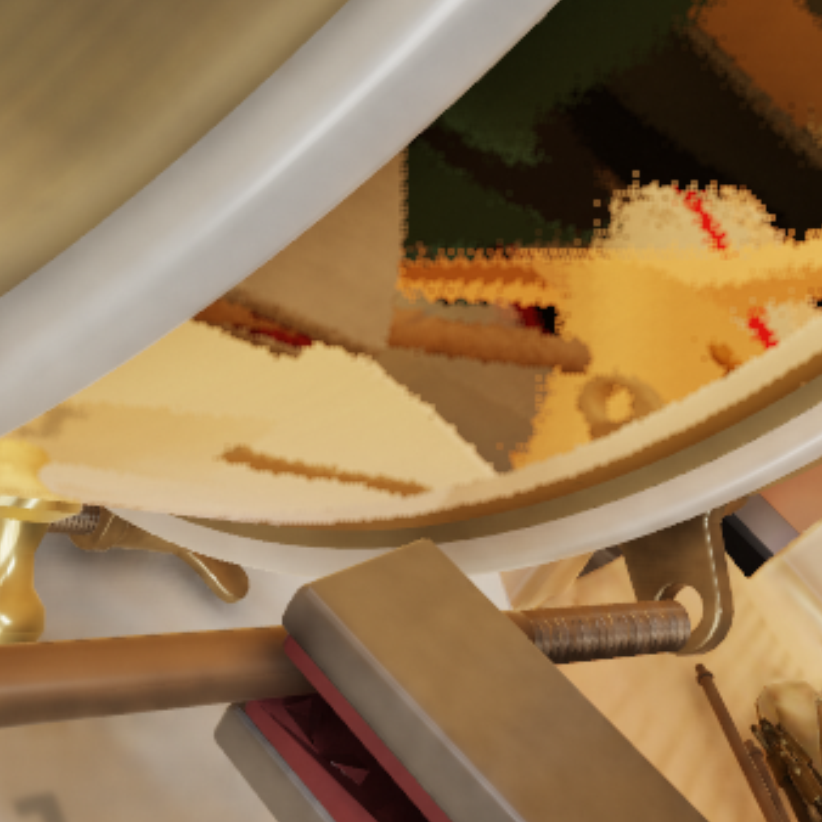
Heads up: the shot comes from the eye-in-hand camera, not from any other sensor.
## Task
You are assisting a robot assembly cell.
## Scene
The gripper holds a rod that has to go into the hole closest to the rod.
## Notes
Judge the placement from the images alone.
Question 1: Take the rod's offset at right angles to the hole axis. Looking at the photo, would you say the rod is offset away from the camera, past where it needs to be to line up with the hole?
No
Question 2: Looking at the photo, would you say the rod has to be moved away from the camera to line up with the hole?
Yes
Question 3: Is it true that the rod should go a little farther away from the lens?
Yes
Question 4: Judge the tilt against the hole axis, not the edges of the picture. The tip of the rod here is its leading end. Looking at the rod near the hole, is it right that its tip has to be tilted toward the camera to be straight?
No
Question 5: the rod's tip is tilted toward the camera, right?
yes
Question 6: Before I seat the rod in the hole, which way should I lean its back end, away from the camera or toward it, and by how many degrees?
Toward the camera, by 13 degrees.
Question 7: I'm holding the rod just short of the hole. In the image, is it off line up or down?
down
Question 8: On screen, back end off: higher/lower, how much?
Lower, 6°
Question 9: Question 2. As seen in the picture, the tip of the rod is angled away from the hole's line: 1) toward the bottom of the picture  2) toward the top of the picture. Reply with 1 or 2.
2
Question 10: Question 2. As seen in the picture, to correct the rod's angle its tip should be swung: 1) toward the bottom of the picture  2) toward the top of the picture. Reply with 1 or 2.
1
